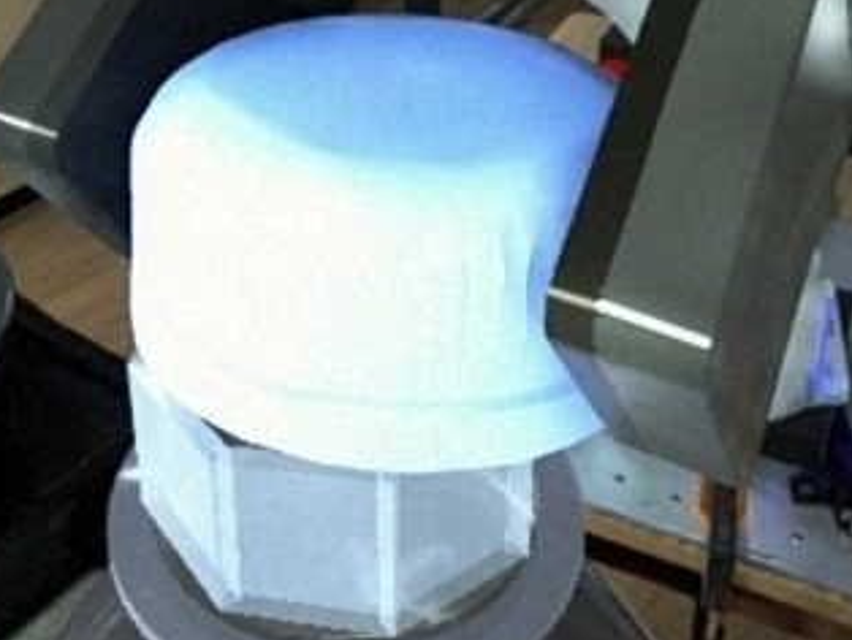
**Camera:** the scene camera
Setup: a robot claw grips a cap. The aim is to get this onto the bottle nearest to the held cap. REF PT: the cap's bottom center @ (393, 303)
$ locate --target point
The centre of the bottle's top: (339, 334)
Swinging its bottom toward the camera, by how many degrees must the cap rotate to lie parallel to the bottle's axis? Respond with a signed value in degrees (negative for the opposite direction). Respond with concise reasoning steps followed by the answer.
If it were straight, the cap would be seen about 55° from end-on
It's seen about 58° from end-on
Its rear end leans 58 - 55 = 3° away from the camera, so its bottom points toward the camera
So: -3
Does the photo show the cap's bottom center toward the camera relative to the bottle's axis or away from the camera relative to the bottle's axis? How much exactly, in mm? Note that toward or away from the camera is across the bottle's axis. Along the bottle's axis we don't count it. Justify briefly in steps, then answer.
Bottom at (393, 303), bottle at (339, 334)
Gap along the axis ≈ 3.1 mm
Pushed straight on, it lands at (393, 344)
Its miss has a component of 11.2 px toward the camera
Scale that way ≈ 9.66 px/mm
Offset = 11.2 / 9.66 = 1.2 mm
So: 1.2 mm toward
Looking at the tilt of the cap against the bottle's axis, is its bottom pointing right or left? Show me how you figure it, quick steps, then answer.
Bottom at (393, 303)
10 mm back along its center line: (400, 157)
If it were straight, that would be at (392, 161)
The difference has a component of 8.7 px right
At about 16.83 px/mm, that's 8.7 / 16.83 = 0.5 mm
Its rear end leans asin(0.5 / 10) = 3° that way, so its bottom points left
So: left
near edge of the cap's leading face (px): (404, 479)
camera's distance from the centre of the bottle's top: 8.0 cm
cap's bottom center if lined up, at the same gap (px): (338, 293)
